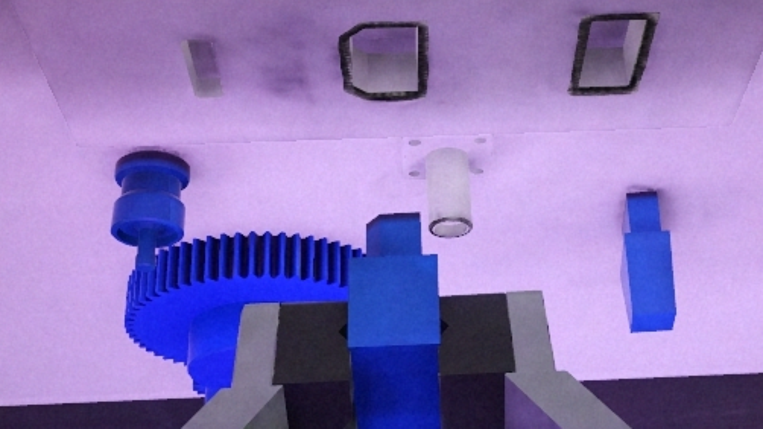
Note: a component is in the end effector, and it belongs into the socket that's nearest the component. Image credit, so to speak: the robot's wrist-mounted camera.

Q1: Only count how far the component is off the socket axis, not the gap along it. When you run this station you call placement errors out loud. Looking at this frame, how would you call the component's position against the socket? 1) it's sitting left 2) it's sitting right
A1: 2

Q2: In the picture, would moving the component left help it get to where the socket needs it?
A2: Yes

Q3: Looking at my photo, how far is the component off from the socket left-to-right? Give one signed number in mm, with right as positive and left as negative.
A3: +0.7 mm

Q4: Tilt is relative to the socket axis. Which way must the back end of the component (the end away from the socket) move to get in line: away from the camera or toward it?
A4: Away from the camera
